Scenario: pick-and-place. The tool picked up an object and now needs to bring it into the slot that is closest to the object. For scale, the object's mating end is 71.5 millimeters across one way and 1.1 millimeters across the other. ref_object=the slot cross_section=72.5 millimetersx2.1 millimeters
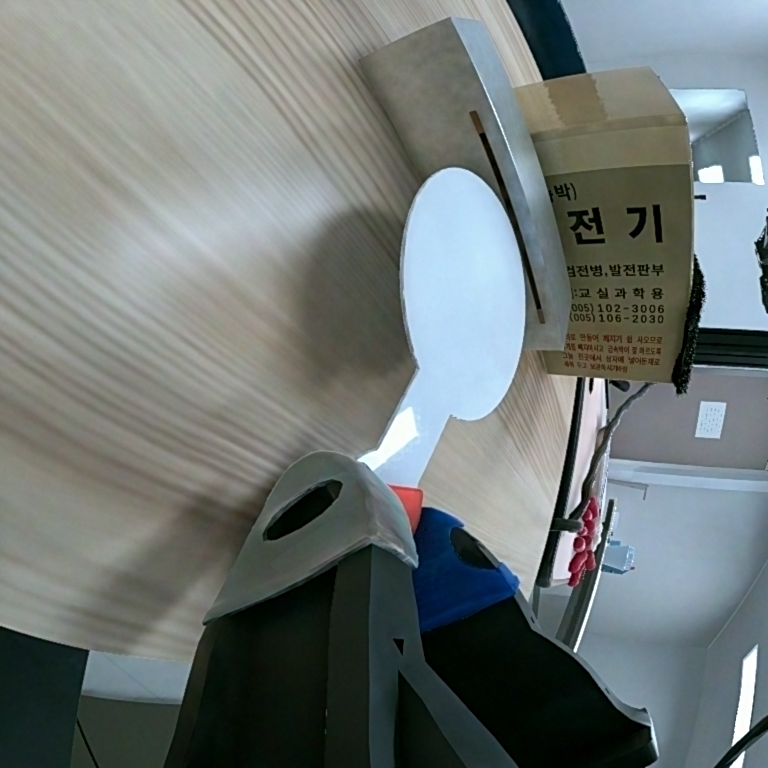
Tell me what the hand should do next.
Tilt the object's rear end 6° to the near side, pivoting on its leading end. Move the object 2.6 mm right and 1.8 mm to the far side. Then push it straight in.
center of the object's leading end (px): (510, 225)
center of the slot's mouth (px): (516, 229)
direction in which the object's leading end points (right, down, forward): [0.44, -0.80, 0.41]
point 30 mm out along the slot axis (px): (498, 275)
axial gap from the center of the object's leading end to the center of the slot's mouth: 2.7 mm
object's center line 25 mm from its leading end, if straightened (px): (494, 263)
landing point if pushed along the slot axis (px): (511, 222)
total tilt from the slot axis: 6°
